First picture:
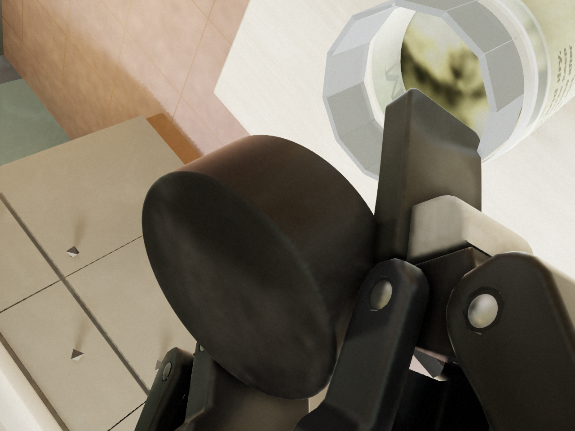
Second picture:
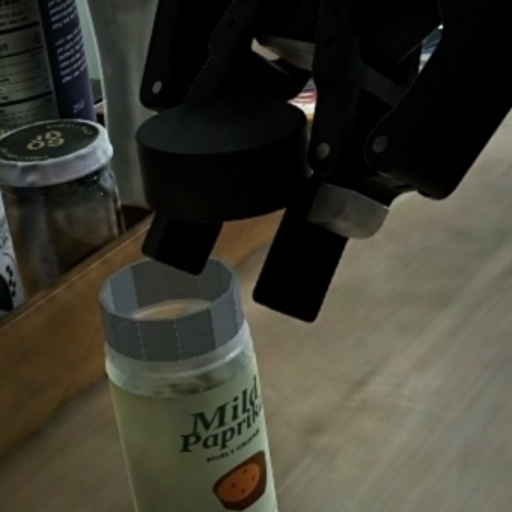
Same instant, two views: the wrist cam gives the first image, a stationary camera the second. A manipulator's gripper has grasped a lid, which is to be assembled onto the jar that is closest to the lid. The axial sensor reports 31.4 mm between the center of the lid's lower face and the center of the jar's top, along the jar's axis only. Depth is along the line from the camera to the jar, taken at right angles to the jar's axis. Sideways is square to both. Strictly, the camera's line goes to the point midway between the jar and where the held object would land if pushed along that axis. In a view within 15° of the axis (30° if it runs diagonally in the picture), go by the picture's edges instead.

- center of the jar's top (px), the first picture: (398, 104)
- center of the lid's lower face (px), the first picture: (292, 244)
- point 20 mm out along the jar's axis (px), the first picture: (345, 132)
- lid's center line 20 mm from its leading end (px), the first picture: (224, 295)
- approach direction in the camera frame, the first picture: [0.66, -0.41, 0.63]
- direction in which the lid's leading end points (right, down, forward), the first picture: [0.63, -0.44, 0.64]
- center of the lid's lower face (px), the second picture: (228, 189)
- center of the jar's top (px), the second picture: (167, 285)
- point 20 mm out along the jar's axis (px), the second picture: (158, 226)
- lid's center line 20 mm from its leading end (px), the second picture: (220, 123)
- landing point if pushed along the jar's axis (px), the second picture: (241, 284)
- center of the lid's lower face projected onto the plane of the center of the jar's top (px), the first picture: (375, 187)
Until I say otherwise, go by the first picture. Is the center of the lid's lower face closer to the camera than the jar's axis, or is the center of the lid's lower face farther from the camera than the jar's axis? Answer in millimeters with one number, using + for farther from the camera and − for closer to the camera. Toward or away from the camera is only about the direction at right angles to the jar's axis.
18.3
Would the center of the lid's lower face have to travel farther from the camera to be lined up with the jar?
no
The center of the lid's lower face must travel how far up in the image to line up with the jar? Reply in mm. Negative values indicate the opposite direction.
13.7
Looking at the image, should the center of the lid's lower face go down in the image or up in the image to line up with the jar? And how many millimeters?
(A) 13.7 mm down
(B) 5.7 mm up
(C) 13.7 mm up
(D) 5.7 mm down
C
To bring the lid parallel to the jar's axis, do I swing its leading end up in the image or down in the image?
down
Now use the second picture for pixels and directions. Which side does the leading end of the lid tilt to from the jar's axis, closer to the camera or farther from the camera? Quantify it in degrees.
closer, 2°
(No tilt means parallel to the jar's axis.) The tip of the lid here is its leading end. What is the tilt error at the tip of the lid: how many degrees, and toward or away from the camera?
2° toward the camera
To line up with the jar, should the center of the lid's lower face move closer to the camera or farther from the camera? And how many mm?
farther, 6.4 mm
